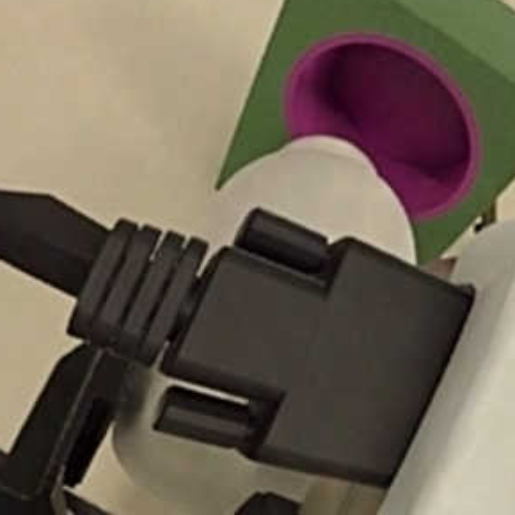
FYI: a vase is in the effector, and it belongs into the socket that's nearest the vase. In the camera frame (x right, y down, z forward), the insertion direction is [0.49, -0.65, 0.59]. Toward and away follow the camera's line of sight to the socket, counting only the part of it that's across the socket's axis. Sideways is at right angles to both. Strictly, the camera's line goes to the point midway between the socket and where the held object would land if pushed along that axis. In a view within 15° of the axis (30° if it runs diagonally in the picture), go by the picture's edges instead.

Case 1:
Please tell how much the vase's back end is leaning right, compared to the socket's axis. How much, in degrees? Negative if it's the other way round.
16

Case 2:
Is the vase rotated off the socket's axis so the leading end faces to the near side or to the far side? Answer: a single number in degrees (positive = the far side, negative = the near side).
13

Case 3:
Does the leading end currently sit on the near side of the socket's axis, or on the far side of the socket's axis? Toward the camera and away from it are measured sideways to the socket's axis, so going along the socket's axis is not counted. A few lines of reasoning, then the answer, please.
Leading end at (323, 182), socket at (376, 134)
Gap along the axis ≈ 9.1 mm
Pushed straight in, it lands at (332, 171)
Its miss has a component of 56.7 px to the far side
Scale that way ≈ 1.83 px/mm
Offset = 56.7 / 1.83 = 31.0 mm
So: far side
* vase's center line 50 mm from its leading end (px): (304, 262)
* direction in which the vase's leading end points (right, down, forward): [0.16, -0.70, 0.69]
